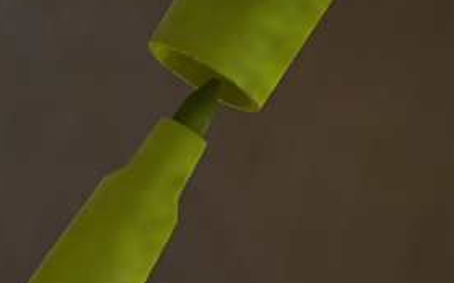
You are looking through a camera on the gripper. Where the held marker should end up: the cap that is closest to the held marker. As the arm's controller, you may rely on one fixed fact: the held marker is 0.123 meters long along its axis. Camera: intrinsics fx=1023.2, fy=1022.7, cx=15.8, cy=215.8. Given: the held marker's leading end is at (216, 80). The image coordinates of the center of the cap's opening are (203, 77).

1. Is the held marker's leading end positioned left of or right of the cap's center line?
right
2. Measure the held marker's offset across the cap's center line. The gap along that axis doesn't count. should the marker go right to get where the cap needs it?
no
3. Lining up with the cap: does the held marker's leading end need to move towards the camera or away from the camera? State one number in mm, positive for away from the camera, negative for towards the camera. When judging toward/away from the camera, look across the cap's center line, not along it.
3.5
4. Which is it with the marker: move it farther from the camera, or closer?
Move it farther from the camera, 3.5 mm.
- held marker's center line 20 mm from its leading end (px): (107, 251)
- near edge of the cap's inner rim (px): (209, 67)
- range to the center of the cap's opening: 10.7 cm
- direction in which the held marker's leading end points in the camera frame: [0.54, -0.84, 0.02]
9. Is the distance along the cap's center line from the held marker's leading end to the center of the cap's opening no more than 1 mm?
yes
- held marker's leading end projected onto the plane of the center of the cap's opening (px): (217, 78)
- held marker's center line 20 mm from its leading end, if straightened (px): (108, 251)
